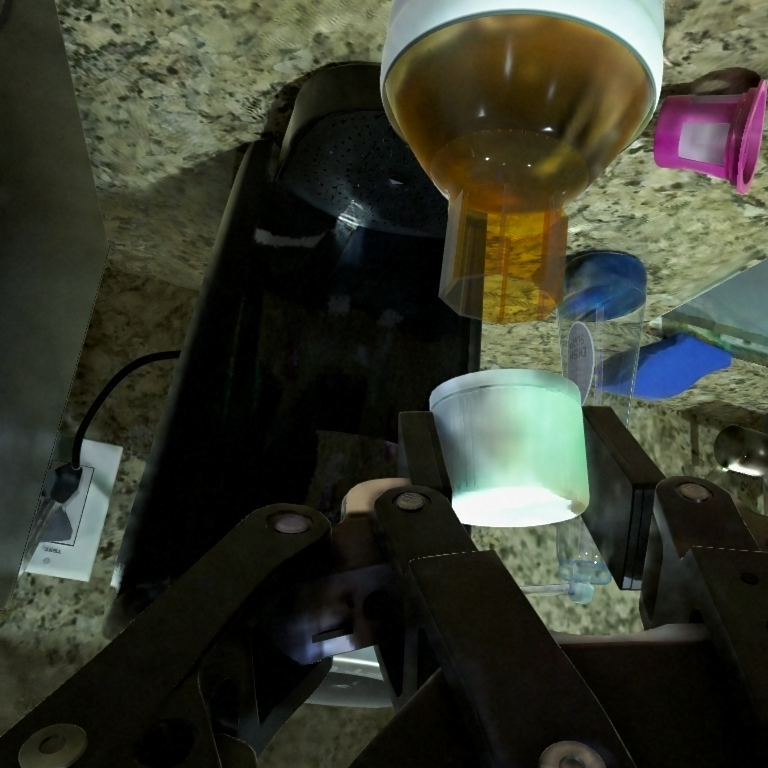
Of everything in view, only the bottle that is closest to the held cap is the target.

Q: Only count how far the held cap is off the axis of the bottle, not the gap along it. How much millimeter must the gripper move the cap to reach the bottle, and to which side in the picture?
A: 2.8 mm to the left

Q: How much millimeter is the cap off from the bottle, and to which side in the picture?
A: 2.8 mm to the right

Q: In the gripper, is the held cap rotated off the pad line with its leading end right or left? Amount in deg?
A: right, 3°

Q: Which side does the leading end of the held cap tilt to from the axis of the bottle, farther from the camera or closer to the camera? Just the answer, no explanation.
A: farther

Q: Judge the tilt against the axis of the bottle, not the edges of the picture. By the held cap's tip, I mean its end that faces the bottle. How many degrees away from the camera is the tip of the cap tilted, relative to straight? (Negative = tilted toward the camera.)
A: 4°

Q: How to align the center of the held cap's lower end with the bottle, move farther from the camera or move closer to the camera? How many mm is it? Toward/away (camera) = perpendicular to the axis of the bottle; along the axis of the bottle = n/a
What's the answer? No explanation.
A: closer, 2.8 mm

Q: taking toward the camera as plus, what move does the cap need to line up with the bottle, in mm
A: +2.8 mm

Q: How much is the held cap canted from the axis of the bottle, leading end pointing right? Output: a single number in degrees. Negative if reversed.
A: -7

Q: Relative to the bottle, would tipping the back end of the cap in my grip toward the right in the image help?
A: No

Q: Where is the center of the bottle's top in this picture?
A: [499, 299]

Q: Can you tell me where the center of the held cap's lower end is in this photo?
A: [503, 397]

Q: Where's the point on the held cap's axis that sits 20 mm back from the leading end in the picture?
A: [507, 489]

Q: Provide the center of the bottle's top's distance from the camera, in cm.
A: 17.4 cm

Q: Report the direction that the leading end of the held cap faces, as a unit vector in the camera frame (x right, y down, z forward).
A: [0.02, -0.92, 0.39]

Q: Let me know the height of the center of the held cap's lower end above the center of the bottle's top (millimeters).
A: 21.4 mm

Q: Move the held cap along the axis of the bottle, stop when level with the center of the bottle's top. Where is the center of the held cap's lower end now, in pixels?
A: [511, 306]

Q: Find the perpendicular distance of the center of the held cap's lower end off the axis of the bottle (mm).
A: 4.0 mm
